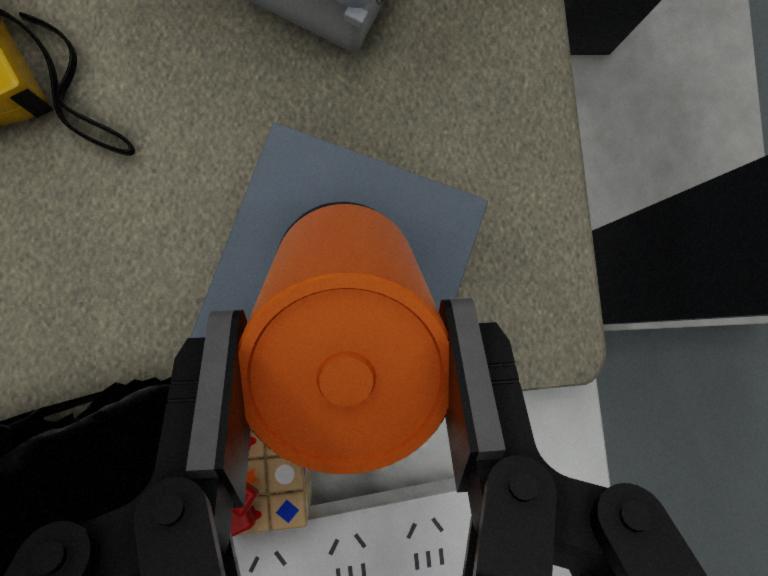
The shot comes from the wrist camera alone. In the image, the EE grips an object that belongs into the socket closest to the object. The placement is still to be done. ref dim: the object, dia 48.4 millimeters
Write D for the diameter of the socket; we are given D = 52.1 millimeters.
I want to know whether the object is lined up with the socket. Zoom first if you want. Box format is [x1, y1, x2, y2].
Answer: [100, 50, 560, 510]
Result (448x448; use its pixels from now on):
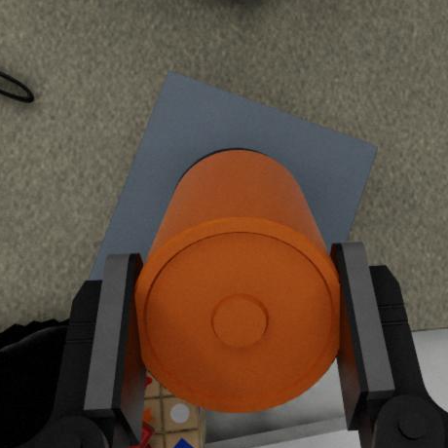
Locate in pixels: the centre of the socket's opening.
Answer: (236, 212)
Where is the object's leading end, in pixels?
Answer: (238, 217)
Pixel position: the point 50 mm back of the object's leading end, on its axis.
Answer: (239, 270)
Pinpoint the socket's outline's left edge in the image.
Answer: (170, 211)
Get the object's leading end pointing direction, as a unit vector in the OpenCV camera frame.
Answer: [-0.07, -0.31, 0.95]
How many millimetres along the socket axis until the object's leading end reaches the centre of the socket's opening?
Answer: Hard to tell from nearly end-on: about 12 to 36 mm. A side view would settle it.
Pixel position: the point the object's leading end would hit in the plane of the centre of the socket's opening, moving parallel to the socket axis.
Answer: (238, 224)
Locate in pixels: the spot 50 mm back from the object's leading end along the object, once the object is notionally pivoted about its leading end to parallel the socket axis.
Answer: (241, 196)
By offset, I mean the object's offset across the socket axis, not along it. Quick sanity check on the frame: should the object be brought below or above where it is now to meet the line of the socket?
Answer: Above
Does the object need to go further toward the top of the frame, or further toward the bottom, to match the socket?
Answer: Further toward the top
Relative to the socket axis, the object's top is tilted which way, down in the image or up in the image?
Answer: down
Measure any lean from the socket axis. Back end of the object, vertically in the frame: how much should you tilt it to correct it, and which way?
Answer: 23°, up
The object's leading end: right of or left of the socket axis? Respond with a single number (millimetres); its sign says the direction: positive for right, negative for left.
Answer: 0.5
